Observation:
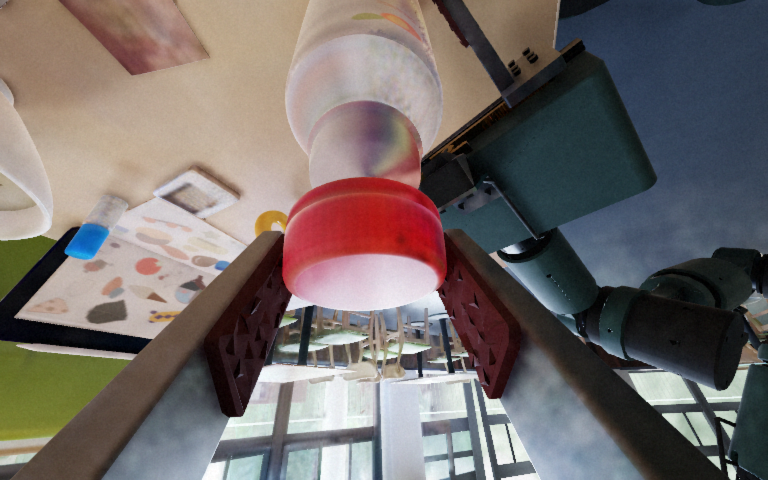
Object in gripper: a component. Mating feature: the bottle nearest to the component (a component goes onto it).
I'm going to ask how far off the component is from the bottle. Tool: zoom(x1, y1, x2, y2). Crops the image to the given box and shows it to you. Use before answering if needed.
zoom(240, 60, 490, 310)
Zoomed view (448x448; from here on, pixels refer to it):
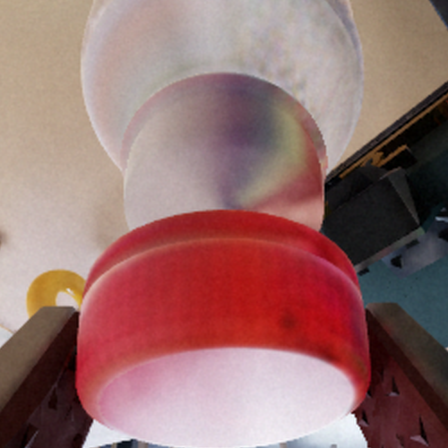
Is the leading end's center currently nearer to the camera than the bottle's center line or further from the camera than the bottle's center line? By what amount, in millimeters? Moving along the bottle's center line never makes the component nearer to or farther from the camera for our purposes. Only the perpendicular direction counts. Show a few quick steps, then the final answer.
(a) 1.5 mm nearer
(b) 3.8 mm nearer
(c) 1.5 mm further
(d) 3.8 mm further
Leading end at [224, 305], bottle at [225, 221]
Gap along the axis ≈ 19.5 mm
Pushed straight on, it lands at [224, 215]
Its miss has a component of 6.1 px nearer to the camera
Scale that way ≈ 4.04 px/mm
Offset = 6.1 / 4.04 = 1.5 mm
Final answer: a
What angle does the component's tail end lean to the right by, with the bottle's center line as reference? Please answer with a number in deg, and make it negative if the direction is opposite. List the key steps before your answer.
Leading end at [224, 305]
10 mm back along its center line: [226, 362]
If it were straight, that would be at [224, 362]
The difference has a component of 1.7 px to the right
At about 6.94 px/mm, that's 1.7 / 6.94 = 0.2 mm
Its tail end leans asin(0.2 / 10) = 1° that way, so its leading end points to the left
Final answer: 1
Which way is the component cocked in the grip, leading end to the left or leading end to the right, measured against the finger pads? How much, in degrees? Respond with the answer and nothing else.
0°
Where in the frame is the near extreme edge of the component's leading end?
[224, 206]
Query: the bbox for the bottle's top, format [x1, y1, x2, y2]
[122, 134, 324, 282]
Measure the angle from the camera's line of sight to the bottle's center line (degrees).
45
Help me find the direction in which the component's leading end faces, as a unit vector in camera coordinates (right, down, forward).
[-0.06, -0.84, 0.53]
